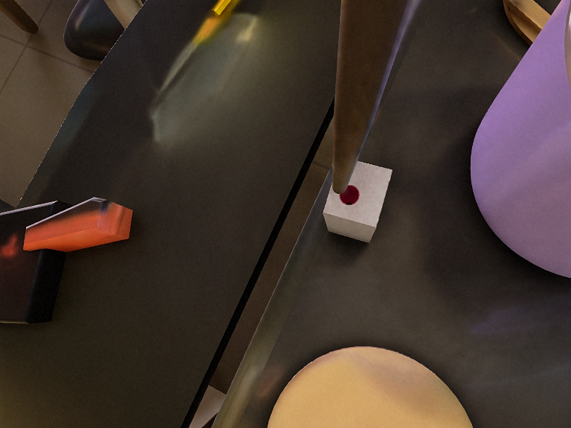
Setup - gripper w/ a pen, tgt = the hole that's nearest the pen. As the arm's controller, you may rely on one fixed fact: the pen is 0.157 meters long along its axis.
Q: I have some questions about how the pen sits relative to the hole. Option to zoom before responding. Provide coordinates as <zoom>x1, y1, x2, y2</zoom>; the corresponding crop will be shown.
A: <zoom>290, 150, 390, 250</zoom>
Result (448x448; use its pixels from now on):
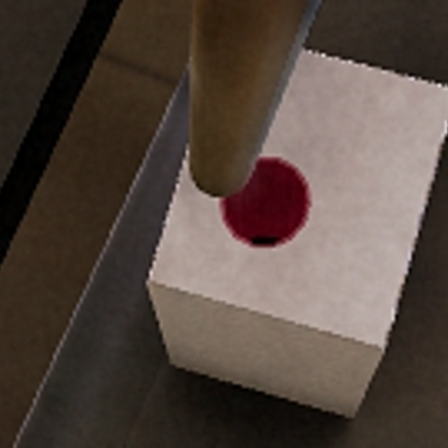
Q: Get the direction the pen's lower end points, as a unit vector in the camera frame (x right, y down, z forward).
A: [0.08, 0.18, 0.98]
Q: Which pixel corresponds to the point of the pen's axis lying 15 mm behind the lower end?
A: [234, 98]
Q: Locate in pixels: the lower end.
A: [220, 168]
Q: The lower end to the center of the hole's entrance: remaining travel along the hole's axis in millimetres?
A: Can't tell exactly from nearly end-on: probably 13 to 28 mm. A look from the side would help.
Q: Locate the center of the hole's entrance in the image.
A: [265, 202]
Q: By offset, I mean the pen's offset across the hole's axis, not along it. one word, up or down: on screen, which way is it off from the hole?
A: down
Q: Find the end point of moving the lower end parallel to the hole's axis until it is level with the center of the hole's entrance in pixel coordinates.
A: [225, 247]
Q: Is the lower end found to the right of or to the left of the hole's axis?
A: left
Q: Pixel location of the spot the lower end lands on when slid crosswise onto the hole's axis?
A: [267, 115]
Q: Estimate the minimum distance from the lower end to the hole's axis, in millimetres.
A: 4.3
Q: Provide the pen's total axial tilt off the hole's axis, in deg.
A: 4
